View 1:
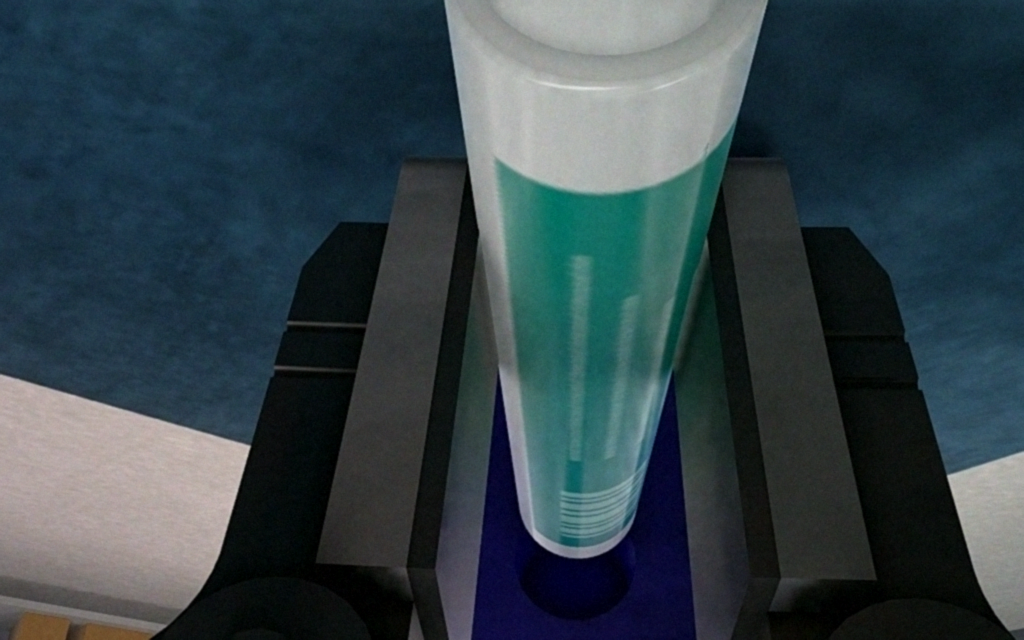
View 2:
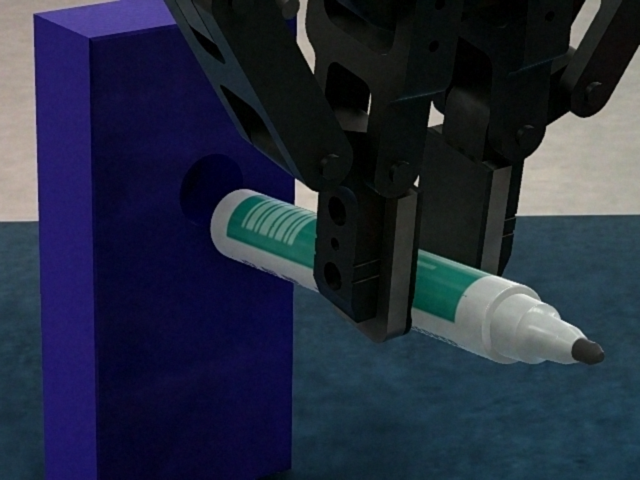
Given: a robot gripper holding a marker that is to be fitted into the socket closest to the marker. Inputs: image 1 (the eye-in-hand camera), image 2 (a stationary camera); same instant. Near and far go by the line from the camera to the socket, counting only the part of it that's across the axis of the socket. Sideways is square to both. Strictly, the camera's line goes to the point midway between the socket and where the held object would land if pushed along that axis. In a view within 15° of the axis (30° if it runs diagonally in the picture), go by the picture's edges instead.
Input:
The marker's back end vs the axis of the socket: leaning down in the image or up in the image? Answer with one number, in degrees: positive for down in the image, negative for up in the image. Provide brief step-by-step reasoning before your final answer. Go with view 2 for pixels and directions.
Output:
Leading end at (239, 223)
50 mm back along its center line: (360, 268)
If it were straight, that would be at (363, 285)
The difference has a component of 14.6 px up in the image
At about 4.46 px/mm, that's 14.6 / 4.46 = 3.3 mm
Its back end leans asin(3.3 / 50) = 4° that way, so its leading end points down in the image
=> -4
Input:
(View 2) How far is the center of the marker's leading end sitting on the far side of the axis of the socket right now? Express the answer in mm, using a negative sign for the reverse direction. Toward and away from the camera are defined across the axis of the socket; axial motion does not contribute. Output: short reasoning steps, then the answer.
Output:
View 2: leading end at (239, 223), socket at (211, 190)
View 1: leading end at (577, 500), socket at (574, 558)
Let g be the gap along the axis, d the offset away from view 2's camera, and s the offset downward in view 2
s ≈ 4.2 mm
In view 2 it looks 9.5 mm out along the axis: 0.61 g + 0.79 d = 9.5
In view 1 it looks 0.3 mm across the axis (right is positive): -0.81 d + 0.58 s = 0.3
Solving: g = 12.2 mm, d = 2.6 mm
=> 2.6
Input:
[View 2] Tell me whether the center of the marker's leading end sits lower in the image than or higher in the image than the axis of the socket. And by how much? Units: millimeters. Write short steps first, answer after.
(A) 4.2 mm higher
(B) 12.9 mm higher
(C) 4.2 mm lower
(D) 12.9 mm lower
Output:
Leading end at (239, 223), socket at (211, 190)
Gap along the axis ≈ 12.1 mm
Pushed straight in, it lands at (212, 209)
Its miss has a component of 17.1 px down in the image
Scale that way ≈ 4.11 px/mm
Offset = 17.1 / 4.11 = 4.2 mm
=> C
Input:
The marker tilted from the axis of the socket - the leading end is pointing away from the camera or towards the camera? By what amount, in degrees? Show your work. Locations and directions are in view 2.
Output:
If it were straight, the marker would be seen about 38° from end-on
It's seen about 35° from end-on
Its back end leans 38 - 35 = 3° towards the camera, so its leading end points away from the camera
=> away, 3 deg
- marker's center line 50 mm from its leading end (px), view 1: (584, 367)
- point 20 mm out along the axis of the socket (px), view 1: (575, 514)
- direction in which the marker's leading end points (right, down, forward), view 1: [0.05, 0.43, 0.90]
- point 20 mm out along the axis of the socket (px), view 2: (257, 213)
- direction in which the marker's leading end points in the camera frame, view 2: [-0.57, -0.21, 0.80]
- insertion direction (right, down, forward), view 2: [-0.58, -0.29, 0.76]
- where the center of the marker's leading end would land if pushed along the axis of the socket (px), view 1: (576, 527)
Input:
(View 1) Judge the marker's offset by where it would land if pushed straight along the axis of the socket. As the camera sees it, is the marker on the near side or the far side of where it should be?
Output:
the far side
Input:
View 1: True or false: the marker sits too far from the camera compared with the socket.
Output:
True
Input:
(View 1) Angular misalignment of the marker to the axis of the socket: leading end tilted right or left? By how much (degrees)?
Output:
0 deg
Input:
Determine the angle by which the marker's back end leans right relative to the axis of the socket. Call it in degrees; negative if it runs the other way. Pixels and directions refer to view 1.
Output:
0
